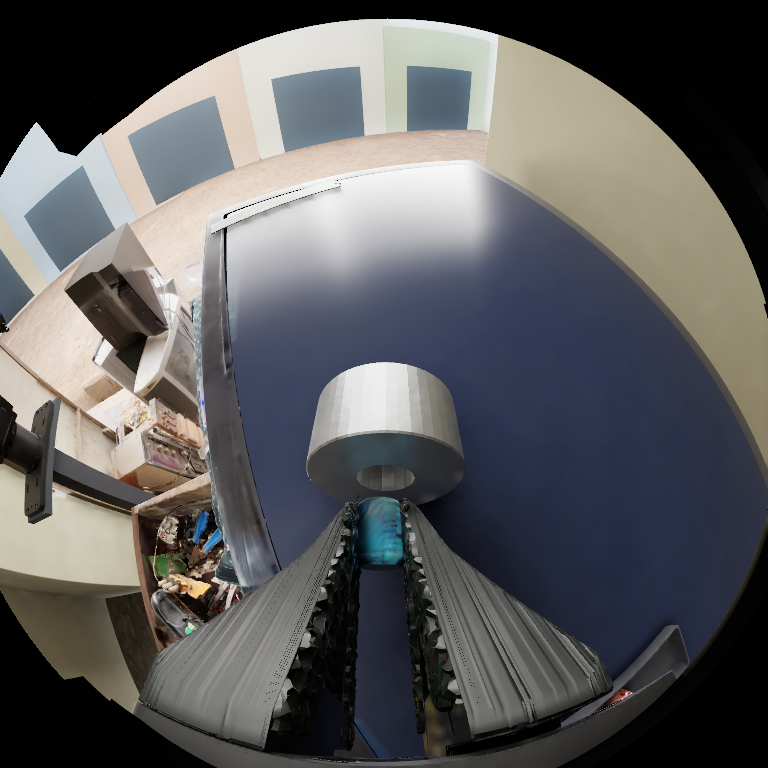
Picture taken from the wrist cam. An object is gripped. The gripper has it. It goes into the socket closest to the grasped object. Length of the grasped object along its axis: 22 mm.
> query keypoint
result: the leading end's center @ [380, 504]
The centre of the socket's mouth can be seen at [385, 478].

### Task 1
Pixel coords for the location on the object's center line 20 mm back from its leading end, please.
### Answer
[380, 561]
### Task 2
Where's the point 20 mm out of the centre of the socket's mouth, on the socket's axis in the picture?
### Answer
[385, 531]
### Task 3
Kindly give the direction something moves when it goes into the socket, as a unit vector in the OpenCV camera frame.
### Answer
[0.01, -0.70, 0.72]
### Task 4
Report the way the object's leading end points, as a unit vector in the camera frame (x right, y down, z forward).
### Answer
[0.00, -0.69, 0.72]
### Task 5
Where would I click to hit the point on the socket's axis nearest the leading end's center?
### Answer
[385, 506]
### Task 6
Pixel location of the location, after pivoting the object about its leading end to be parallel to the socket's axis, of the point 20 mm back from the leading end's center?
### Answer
[379, 561]
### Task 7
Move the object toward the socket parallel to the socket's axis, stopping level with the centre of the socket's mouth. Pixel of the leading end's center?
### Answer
[380, 476]
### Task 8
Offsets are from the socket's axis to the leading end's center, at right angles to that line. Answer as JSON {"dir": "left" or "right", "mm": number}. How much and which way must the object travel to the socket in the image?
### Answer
{"dir": "right", "mm": 2}
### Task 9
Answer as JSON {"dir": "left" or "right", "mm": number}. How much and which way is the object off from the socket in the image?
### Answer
{"dir": "left", "mm": 2}
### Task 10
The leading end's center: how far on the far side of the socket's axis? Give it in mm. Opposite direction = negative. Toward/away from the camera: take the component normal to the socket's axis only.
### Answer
-2
